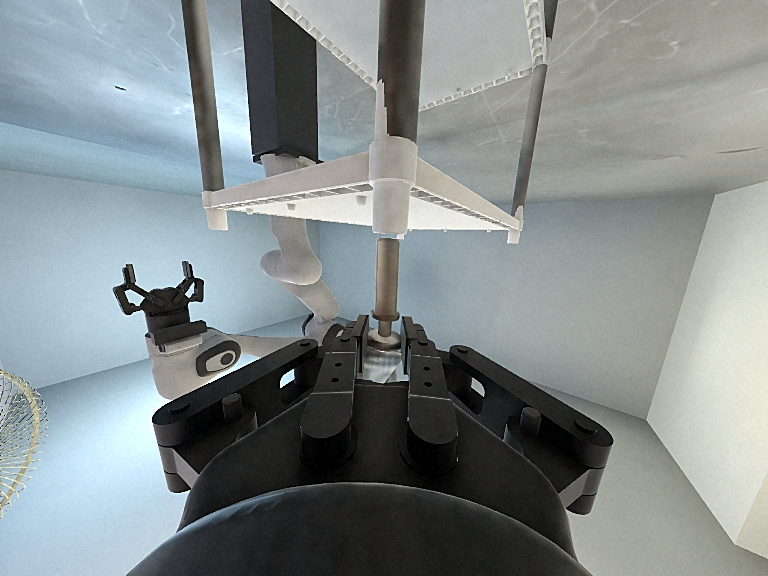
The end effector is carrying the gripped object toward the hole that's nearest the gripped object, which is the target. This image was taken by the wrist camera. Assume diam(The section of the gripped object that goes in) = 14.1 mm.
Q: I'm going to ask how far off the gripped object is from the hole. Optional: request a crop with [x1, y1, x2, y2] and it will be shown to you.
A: [340, 220, 450, 330]
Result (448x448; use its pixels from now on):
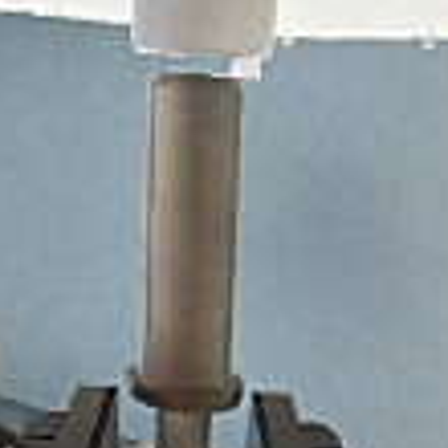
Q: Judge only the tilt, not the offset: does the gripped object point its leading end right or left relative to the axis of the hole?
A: Right
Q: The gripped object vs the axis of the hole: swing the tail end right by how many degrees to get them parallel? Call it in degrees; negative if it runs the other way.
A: 1.6
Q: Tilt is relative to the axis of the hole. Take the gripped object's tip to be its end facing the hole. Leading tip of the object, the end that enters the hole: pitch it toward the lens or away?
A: Away
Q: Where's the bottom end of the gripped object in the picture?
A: (196, 70)
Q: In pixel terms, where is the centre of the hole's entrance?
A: (202, 54)
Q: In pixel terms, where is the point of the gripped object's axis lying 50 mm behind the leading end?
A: (174, 388)
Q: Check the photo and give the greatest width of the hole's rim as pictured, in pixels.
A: 106 px
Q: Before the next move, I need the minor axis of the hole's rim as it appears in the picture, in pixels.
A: 3 px
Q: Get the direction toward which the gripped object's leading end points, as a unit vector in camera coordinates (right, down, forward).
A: [0.07, -0.95, -0.31]
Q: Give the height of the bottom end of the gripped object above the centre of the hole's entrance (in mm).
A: 2.2 mm
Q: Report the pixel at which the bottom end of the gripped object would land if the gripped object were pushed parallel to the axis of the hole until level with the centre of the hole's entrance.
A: (197, 54)
